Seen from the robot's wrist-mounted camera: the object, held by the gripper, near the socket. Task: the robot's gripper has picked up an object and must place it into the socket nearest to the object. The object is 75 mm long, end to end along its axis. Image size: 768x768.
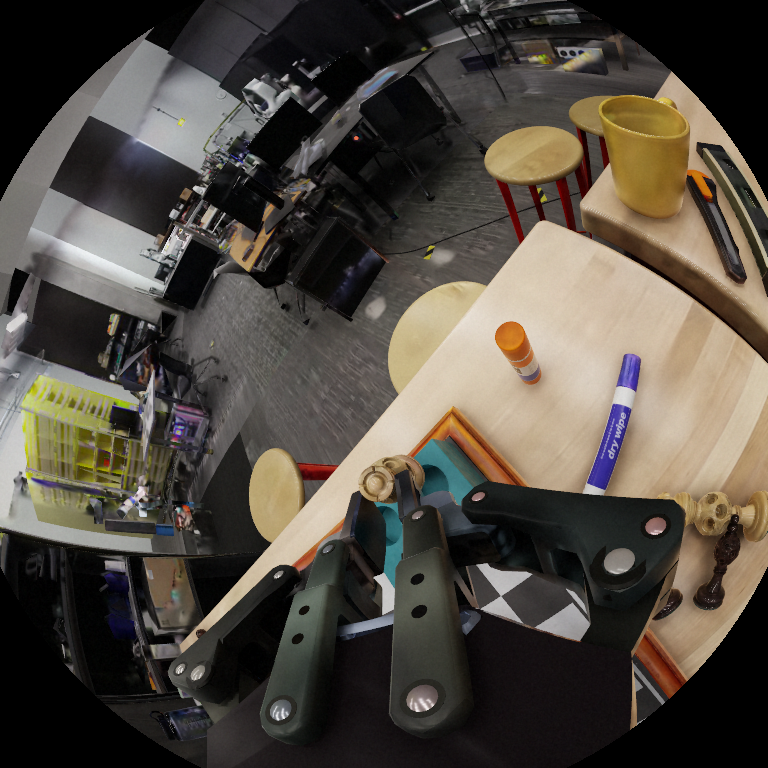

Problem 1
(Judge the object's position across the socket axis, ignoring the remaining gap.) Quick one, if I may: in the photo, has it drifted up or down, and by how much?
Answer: Up, 7.4 mm

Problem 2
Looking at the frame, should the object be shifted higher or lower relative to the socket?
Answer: Lower

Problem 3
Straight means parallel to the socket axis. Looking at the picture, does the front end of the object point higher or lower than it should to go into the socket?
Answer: higher

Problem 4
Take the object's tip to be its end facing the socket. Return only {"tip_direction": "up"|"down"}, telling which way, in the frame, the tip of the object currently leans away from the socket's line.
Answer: {"tip_direction": "up"}

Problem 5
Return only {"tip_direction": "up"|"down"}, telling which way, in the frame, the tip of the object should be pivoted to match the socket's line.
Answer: {"tip_direction": "down"}

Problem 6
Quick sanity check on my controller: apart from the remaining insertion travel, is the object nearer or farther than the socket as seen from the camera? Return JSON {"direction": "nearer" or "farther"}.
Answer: {"direction": "farther"}

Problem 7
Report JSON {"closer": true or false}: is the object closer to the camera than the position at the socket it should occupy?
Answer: {"closer": false}

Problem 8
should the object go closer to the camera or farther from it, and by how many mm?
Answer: closer to the camera, 7.3 mm

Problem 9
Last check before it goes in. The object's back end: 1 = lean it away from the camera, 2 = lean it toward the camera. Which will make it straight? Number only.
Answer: 1

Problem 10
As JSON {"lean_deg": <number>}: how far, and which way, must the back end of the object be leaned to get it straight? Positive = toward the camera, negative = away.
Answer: {"lean_deg": -24}

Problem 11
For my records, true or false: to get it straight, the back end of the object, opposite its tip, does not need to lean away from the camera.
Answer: False
